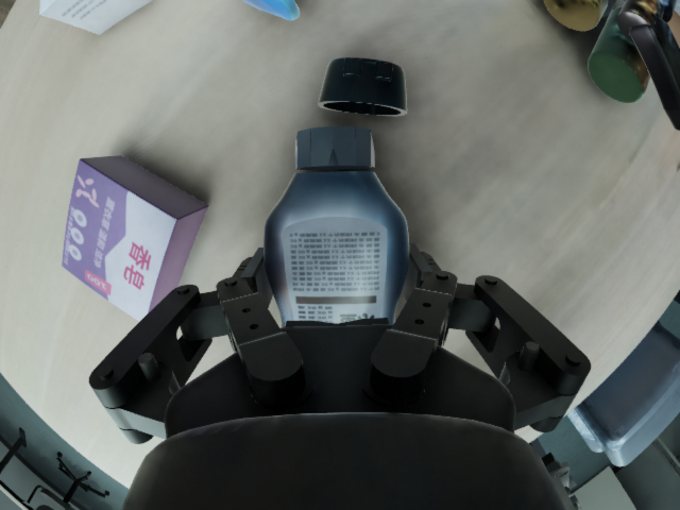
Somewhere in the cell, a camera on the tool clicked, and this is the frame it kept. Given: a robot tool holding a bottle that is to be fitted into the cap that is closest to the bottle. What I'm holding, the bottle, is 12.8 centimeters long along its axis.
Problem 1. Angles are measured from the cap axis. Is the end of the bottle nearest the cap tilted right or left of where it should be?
left
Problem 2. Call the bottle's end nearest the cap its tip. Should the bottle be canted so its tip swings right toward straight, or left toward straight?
Right
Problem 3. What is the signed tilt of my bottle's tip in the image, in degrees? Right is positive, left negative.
-6°
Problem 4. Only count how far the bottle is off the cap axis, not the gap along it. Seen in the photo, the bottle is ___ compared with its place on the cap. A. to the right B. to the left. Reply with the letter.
B
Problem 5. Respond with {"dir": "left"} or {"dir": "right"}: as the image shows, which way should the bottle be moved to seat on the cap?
{"dir": "right"}
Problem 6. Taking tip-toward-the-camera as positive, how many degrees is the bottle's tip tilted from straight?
-6 degrees
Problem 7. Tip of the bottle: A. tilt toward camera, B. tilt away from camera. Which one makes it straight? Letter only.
A
